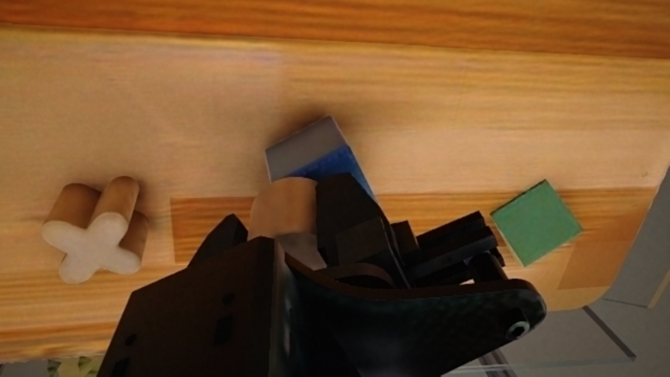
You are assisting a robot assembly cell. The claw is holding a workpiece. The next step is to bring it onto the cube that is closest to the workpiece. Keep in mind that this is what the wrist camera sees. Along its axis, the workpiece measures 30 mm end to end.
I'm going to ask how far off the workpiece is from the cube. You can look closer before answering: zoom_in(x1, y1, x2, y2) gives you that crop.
zoom_in(140, 77, 440, 377)
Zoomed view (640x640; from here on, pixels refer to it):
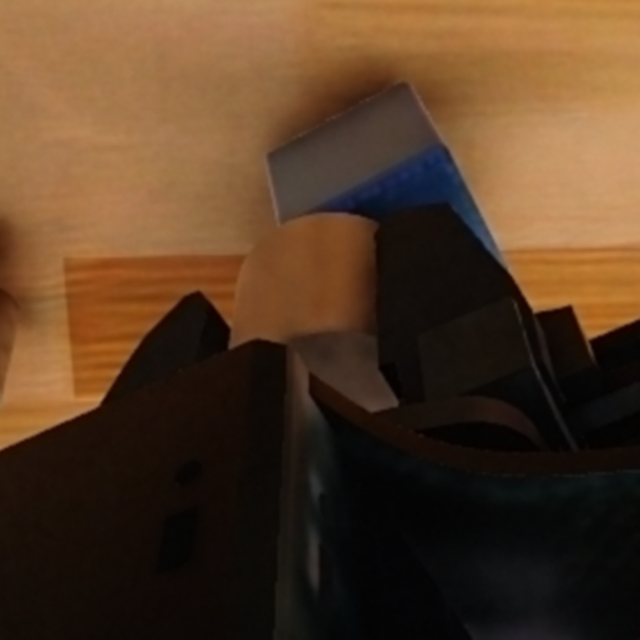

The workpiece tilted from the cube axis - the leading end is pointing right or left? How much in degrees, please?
right, 6.7°

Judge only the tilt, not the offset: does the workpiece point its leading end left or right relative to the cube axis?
right

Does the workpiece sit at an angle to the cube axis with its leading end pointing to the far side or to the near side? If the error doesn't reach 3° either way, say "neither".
neither

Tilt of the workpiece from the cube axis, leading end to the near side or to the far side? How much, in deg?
far side, 1.8°
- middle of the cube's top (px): (404, 265)
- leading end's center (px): (332, 293)
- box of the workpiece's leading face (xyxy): [237, 210, 426, 368]
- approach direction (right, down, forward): [-0.20, -0.50, 0.84]
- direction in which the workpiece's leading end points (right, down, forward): [-0.08, -0.50, 0.86]
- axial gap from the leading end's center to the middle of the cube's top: 2.4 mm
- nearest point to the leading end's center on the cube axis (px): (407, 273)
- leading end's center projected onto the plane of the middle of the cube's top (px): (330, 284)
